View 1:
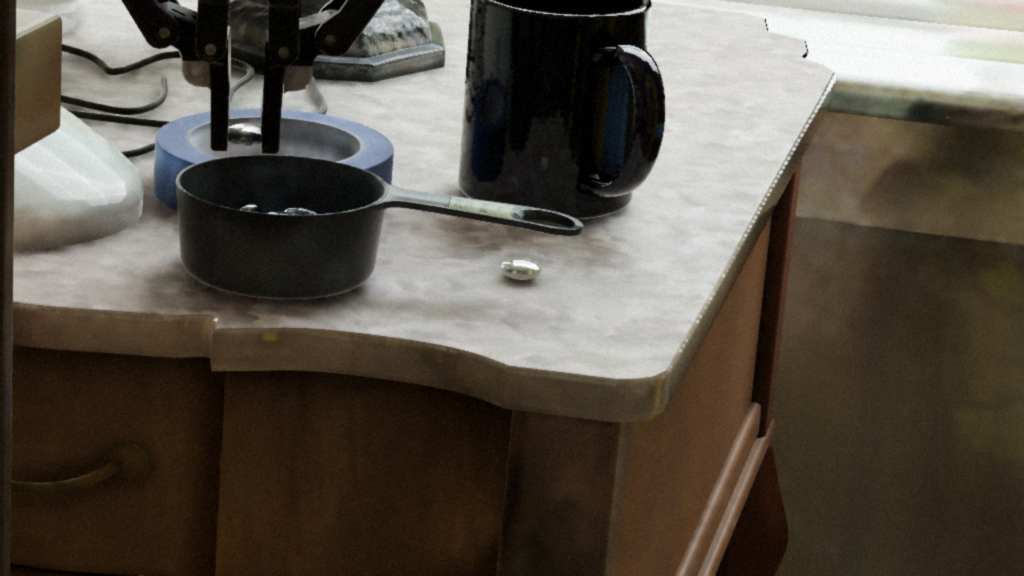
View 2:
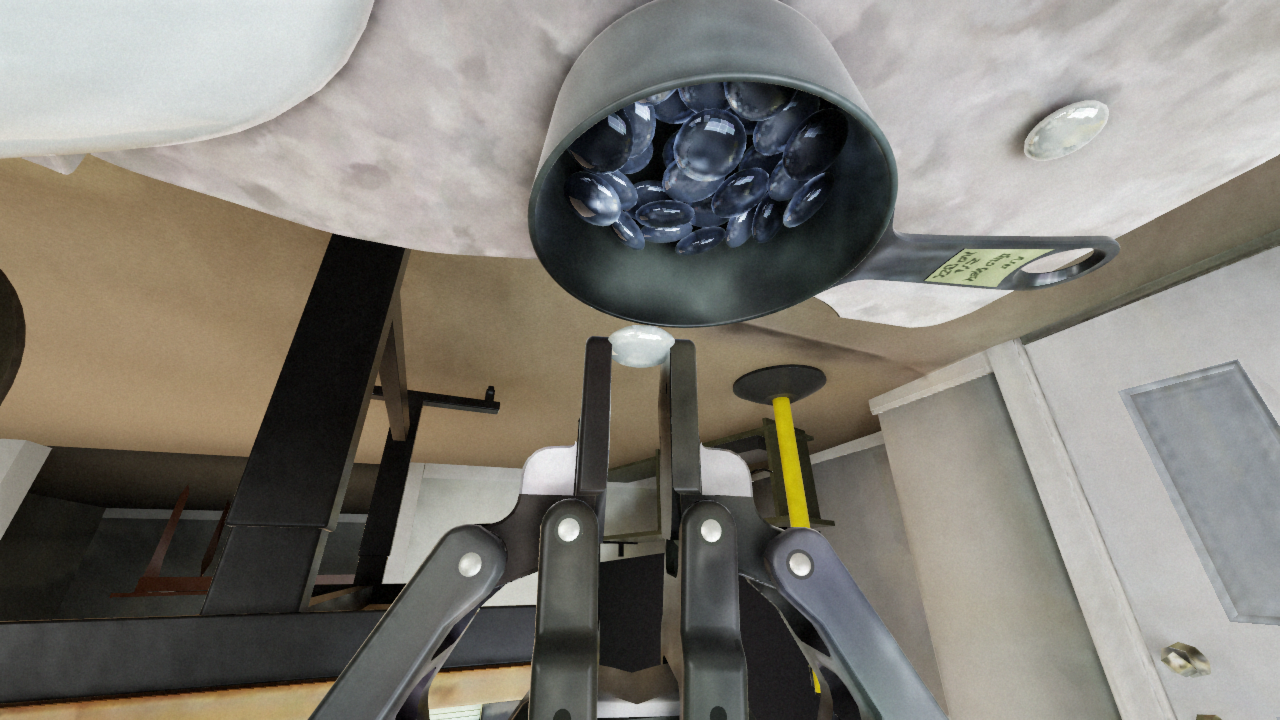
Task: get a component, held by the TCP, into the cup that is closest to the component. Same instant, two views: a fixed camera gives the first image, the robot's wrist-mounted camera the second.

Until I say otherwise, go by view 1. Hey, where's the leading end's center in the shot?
(246,143)
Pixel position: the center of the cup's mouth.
(282,184)
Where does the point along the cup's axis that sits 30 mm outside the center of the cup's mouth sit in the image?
(286,114)
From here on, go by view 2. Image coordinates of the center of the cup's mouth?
(704,243)
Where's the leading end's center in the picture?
(640,333)
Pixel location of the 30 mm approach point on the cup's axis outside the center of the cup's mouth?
(714,349)
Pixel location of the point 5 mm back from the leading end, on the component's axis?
(640,351)
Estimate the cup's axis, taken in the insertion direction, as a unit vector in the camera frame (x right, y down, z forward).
[-0.01, -0.90, 0.43]
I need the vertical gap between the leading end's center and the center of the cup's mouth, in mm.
19.8
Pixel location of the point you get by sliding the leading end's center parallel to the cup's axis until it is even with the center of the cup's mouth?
(639,270)
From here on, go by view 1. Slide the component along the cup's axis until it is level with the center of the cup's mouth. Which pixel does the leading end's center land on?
(243,190)
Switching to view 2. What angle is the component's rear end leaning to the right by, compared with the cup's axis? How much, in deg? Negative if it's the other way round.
-1
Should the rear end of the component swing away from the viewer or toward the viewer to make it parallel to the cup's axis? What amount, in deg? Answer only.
0°
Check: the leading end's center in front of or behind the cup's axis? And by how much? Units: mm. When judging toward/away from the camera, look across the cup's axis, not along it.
8.9 mm behind
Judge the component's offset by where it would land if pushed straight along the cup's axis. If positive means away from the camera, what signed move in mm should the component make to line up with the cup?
-8.9 mm
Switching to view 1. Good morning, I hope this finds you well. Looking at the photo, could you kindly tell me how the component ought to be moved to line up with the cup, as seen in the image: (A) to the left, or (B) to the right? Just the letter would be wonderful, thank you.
B
